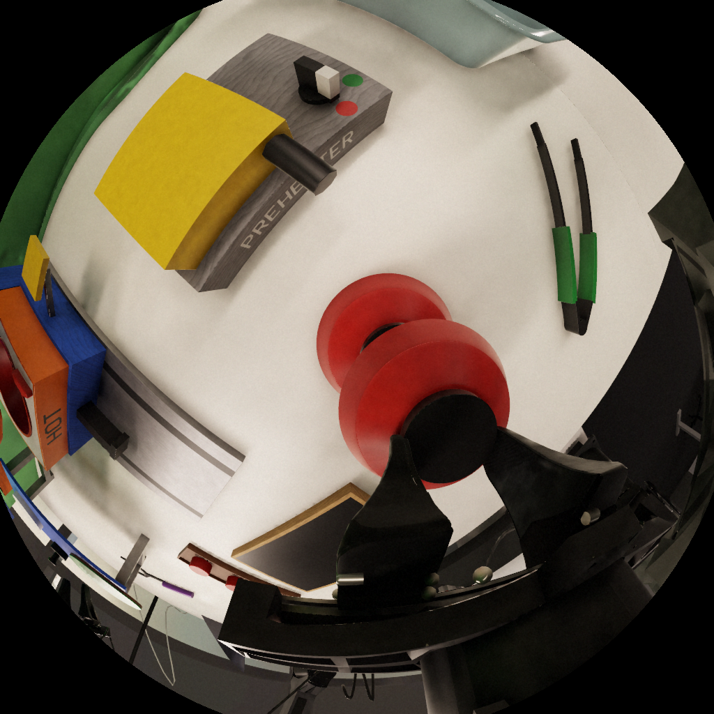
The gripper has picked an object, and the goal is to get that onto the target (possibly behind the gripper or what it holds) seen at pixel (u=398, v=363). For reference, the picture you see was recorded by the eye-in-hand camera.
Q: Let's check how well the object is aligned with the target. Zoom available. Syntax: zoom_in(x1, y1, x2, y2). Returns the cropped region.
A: zoom_in(300, 270, 560, 530)
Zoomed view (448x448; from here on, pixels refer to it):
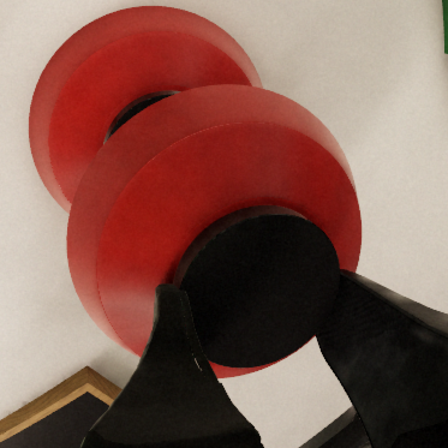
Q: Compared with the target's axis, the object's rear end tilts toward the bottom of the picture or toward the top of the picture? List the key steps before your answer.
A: Leading end at [223, 242]
30 mm back along its center line: [251, 281]
If it were straight, that would be at [253, 292]
The difference has a component of 11.6 px toward the top of the picture
At about 2.97 px/mm, that's 11.6 / 2.97 = 3.9 mm
Its rear end leans asin(3.9 / 30) = 7° that way, so its leading end points toward the bottom of the picture
So: up
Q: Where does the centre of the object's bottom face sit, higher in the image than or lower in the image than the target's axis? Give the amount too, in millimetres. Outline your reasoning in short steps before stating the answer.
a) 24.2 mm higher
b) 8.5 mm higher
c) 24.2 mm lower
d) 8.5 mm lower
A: Leading end at [223, 242], target at [170, 160]
Gap along the axis ≈ 16.3 mm
Pushed straight on, it lands at [211, 221]
Its miss has a component of 63.0 px toward the bottom of the picture
Scale that way ≈ 2.6 px/mm
Offset = 63.0 / 2.6 = 24.2 mm
So: c
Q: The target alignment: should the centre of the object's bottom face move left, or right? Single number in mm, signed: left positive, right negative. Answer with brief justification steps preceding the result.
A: Leading end at [223, 242], target at [170, 160]
Gap along the axis ≈ 16.3 mm
Pushed straight on, it lands at [211, 221]
Its miss has a component of 45.9 px right
Scale that way ≈ 2.71 px/mm
Offset = 45.9 / 2.71 = 16.9 mm
So: 16.9
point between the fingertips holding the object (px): [250, 304]
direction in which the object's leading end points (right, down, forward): [-0.01, -0.17, 0.99]
